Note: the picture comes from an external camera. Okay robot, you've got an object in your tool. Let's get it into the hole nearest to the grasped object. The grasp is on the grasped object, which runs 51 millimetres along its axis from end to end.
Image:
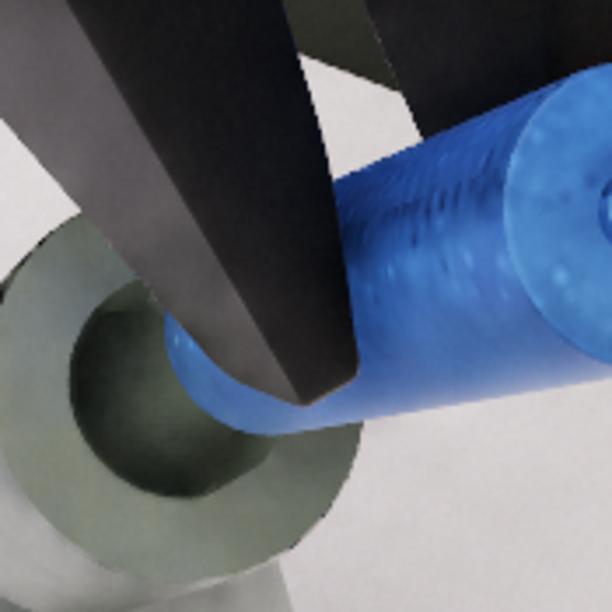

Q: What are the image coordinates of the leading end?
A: (262, 327)
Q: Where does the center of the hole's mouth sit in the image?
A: (179, 384)
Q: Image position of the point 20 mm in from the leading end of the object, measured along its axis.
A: (384, 291)
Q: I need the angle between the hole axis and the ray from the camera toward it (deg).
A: 20
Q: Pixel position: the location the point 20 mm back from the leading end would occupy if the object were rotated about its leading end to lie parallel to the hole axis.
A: (370, 259)
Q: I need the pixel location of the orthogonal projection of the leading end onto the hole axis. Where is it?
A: (197, 373)
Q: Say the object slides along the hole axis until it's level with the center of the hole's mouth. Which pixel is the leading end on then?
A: (243, 339)
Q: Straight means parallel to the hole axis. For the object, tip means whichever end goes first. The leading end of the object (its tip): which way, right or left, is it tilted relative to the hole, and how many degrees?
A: Left, 2°
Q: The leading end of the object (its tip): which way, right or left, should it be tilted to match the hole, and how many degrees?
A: Right, 2°
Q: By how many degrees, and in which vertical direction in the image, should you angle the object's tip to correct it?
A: 5° down
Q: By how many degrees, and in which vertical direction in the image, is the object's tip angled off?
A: 5° up
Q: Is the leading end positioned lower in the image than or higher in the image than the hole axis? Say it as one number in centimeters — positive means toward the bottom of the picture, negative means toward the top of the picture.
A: -0.33
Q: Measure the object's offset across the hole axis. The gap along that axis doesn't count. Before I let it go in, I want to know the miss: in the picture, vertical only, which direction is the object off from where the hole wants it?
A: Up
